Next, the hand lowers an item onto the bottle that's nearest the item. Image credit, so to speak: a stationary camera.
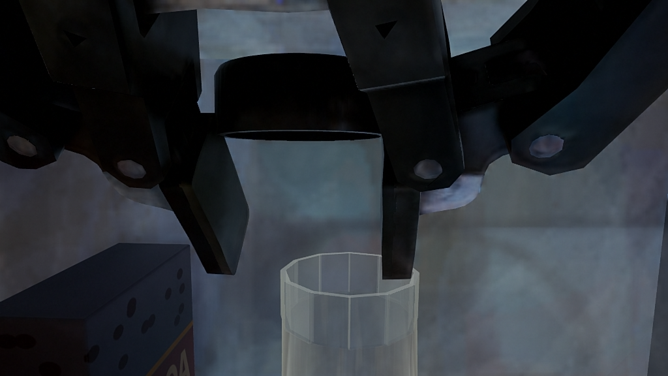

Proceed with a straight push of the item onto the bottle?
No. Tilt the item's top 5.2° nearer to the camera, pivoting on its bottom. Shift the item 11.7 mm to the right and 3.4 mm further from the camera. Then slide it straight on.
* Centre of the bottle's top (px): (349, 271)
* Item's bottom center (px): (303, 137)
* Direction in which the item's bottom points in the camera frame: [-0.01, 1.00, 0.04]
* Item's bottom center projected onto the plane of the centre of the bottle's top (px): (303, 275)
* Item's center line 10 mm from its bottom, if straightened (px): (303, 94)
